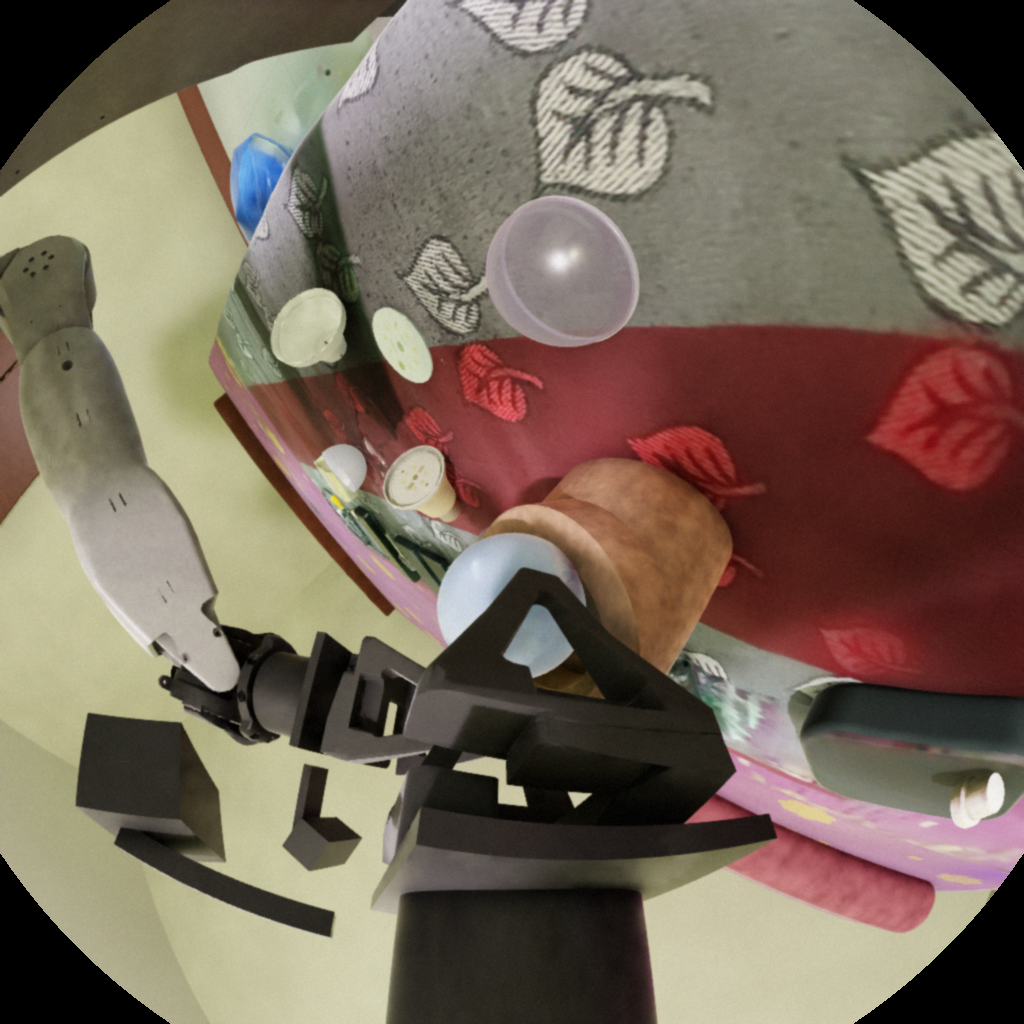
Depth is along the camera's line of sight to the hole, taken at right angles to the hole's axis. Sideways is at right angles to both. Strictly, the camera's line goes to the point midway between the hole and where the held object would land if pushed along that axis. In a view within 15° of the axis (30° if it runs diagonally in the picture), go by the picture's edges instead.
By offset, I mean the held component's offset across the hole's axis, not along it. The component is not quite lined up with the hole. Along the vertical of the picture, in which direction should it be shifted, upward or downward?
Downward
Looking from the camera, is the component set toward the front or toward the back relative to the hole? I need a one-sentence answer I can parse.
It is set toward the front.
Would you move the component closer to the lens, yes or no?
No
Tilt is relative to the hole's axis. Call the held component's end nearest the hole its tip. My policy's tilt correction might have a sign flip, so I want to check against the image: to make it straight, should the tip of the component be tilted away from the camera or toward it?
The tip should be tilted toward the camera.
